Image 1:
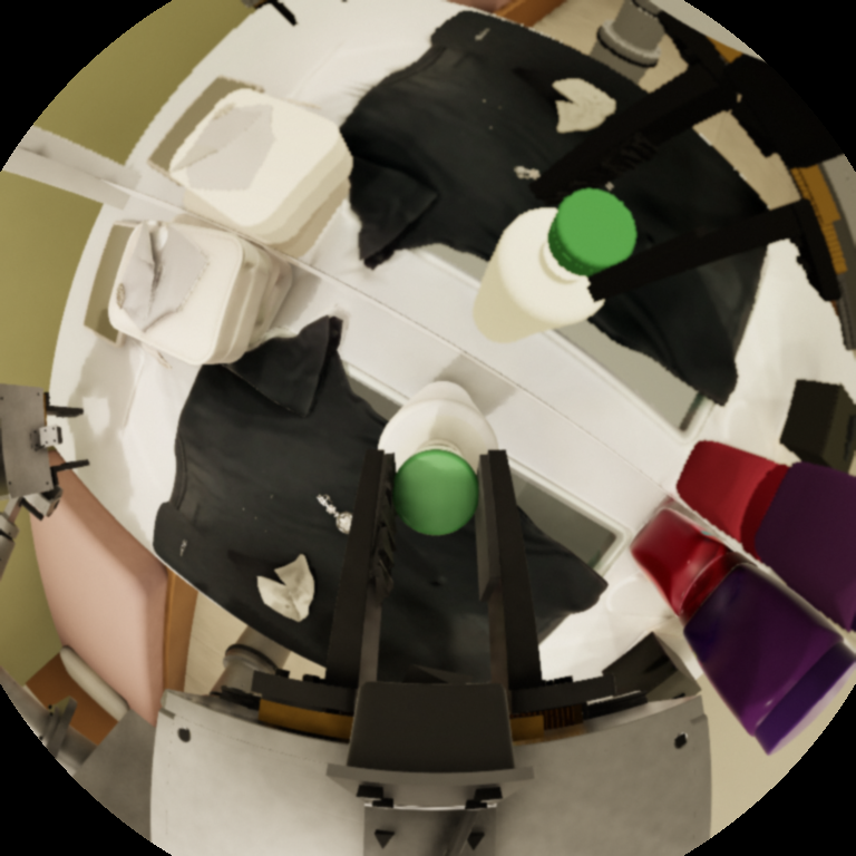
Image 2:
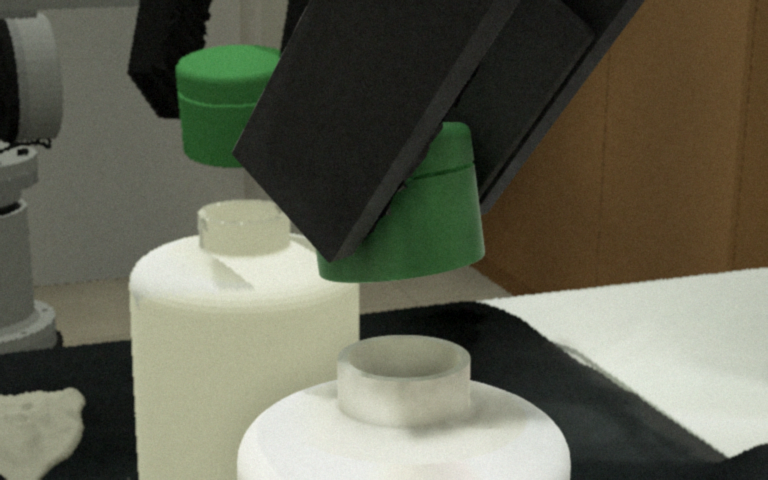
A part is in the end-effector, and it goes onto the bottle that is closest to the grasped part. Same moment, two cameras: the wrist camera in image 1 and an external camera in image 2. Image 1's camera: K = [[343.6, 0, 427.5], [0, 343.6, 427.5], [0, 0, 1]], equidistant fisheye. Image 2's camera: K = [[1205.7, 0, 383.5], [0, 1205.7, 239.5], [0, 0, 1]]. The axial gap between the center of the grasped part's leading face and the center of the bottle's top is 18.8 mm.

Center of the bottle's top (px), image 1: (438, 469)
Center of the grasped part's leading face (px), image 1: (436, 482)
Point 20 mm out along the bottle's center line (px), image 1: (437, 483)
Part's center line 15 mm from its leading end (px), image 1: (436, 488)
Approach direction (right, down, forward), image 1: [0.04, -0.18, 0.98]
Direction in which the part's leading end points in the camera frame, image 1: [0.03, -0.01, 1.00]
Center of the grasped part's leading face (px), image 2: (402, 264)
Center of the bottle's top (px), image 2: (403, 356)
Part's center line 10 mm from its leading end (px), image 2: (395, 213)
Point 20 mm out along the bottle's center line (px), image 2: (404, 258)
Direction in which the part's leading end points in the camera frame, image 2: [0.13, 0.98, 0.15]
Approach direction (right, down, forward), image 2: [0.00, 0.96, 0.27]
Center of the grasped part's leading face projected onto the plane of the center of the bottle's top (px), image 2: (401, 356)
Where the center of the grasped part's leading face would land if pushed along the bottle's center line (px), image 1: (437, 469)

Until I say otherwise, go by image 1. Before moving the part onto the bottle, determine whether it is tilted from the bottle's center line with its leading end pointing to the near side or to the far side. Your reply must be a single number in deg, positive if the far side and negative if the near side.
10

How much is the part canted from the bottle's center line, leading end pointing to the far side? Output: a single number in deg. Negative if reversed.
10

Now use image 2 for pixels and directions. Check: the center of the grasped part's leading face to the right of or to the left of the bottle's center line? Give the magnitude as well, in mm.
0 mm
